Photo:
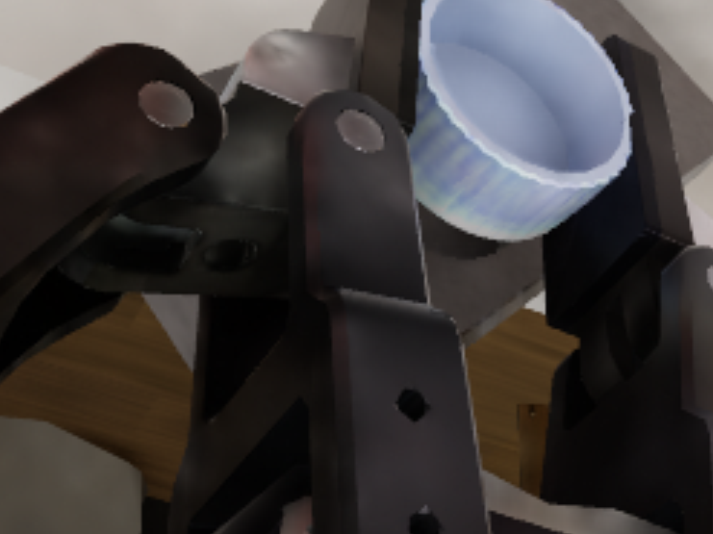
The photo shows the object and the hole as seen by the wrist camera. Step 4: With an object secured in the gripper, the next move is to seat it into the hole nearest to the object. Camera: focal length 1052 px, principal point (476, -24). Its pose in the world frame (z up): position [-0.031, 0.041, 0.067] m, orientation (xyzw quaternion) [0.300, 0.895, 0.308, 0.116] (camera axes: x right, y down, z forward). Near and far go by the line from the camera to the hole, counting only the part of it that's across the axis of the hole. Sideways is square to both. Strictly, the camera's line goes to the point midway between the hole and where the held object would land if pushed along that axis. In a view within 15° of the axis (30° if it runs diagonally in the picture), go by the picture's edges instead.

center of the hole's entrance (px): (436, 165)
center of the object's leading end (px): (471, 135)
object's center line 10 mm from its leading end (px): (511, 91)
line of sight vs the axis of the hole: 47°
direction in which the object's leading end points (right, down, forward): [-0.51, 0.64, 0.58]
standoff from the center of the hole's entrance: 26 mm
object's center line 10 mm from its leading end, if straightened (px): (509, 88)
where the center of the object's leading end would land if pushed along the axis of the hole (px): (384, 242)
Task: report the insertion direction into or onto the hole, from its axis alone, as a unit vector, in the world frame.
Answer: [0.92, 0.40, 0.00]
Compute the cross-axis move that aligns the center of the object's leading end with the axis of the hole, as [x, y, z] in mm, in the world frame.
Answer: [-3.0, 6.9, -18.2]
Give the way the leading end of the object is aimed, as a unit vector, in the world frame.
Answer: [0.93, 0.37, -0.04]
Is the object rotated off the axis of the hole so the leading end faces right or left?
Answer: left
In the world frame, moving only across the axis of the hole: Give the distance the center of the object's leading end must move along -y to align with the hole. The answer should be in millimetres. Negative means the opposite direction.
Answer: -7
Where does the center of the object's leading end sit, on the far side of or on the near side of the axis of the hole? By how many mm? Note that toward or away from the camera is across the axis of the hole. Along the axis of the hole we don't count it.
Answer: near side, 20 mm
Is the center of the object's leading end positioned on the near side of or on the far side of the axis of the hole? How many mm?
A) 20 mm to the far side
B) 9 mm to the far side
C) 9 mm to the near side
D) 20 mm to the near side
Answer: D
